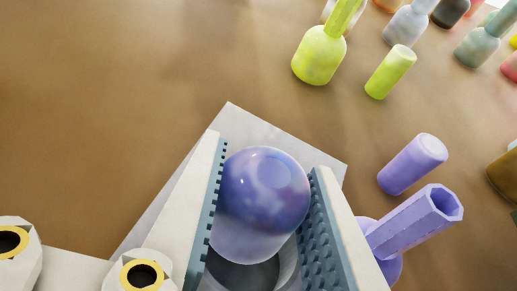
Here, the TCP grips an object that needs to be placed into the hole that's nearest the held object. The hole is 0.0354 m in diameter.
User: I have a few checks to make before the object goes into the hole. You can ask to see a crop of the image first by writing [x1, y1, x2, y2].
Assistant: [170, 91, 370, 291]
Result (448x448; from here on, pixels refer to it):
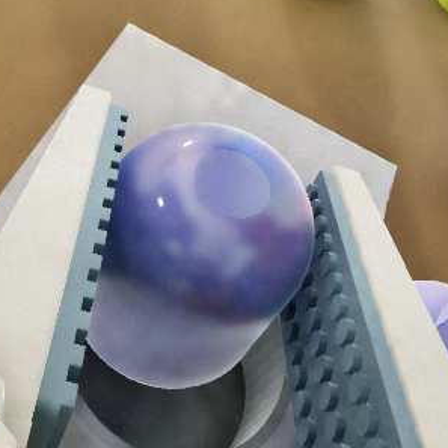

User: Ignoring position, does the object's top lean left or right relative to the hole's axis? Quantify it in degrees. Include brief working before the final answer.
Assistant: Lower end at (163, 296)
30 mm back along its center line: (226, 193)
If it were straight, that would be at (229, 196)
The difference has a component of 3.1 px left
At about 7.62 px/mm, that's 3.1 / 7.62 = 0.4 mm
Its top leans asin(0.4 / 30) = 1° that way, so its lower end points right
=> 1° left

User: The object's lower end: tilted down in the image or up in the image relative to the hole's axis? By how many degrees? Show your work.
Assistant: Lower end at (163, 296)
30 mm back along its center line: (226, 193)
If it were straight, that would be at (229, 196)
The difference has a component of 2.2 px up in the image
At about 6.7 px/mm, that's 2.2 / 6.7 = 0.3 mm
Its top leans asin(0.3 / 30) = 1° that way, so its lower end points down in the image
=> 1° down

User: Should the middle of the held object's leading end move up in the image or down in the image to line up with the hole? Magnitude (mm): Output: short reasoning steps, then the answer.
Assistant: Lower end at (163, 296), hole at (179, 337)
Gap along the axis ≈ 2.1 mm
Pushed straight in, it lands at (160, 302)
Its miss has a component of 32.5 px up in the image
Scale that way ≈ 6.07 px/mm
Offset = 32.5 / 6.07 = 5.4 mm
=> 5.4 mm down
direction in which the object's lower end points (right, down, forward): [-0.30, 0.61, 0.74]
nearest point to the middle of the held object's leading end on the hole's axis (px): (183, 332)
